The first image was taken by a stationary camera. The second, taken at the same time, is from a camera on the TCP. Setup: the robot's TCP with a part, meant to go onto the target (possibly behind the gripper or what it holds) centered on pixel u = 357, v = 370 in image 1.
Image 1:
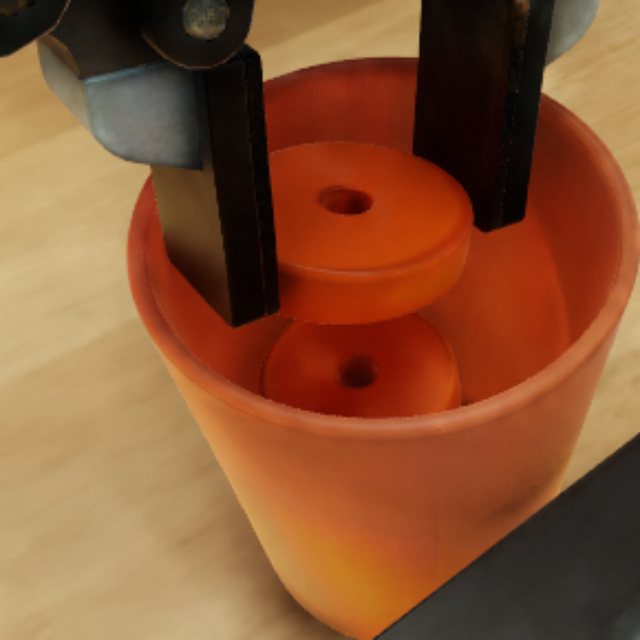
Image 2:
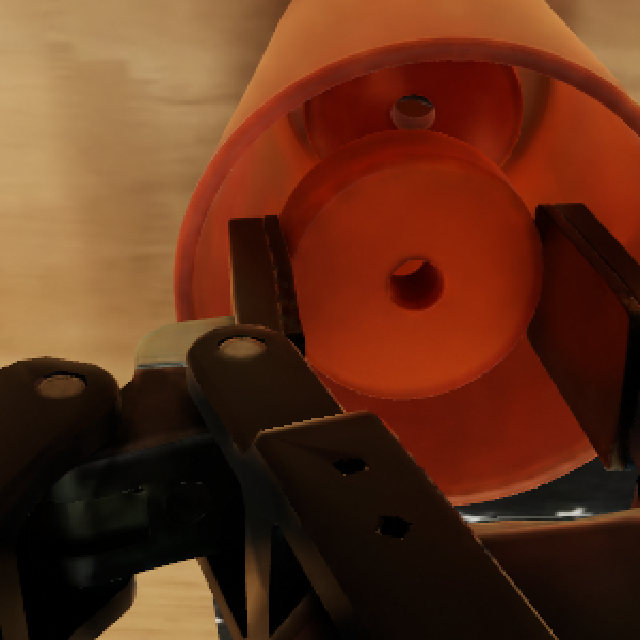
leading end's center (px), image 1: (343, 253)
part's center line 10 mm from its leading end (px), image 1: (343, 197)
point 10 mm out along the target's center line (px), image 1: (354, 336)
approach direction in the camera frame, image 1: [-0.01, 0.63, 0.78]
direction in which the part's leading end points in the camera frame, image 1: [-0.06, 0.78, 0.63]
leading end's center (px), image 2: (401, 252)
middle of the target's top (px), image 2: (414, 115)
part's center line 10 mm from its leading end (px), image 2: (414, 281)
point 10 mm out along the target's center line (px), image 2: (416, 142)
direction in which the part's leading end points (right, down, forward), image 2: [0.00, -0.38, 0.93]
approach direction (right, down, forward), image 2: [0.15, -0.51, 0.85]
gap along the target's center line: 37.0 mm
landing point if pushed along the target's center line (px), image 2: (395, 138)
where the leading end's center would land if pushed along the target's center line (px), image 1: (356, 393)
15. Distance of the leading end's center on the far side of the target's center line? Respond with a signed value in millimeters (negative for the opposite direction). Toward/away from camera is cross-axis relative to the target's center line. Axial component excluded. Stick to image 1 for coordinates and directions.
-5.2
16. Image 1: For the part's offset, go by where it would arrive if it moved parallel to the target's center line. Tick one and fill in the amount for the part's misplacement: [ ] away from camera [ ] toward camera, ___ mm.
Toward camera, 5.2 mm
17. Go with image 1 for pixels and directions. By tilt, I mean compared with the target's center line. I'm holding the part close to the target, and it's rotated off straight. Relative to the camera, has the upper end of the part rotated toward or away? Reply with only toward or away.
away
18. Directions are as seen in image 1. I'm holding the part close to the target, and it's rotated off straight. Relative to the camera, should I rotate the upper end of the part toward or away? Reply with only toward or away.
toward
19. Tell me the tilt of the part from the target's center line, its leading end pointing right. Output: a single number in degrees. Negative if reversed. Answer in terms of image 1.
-4
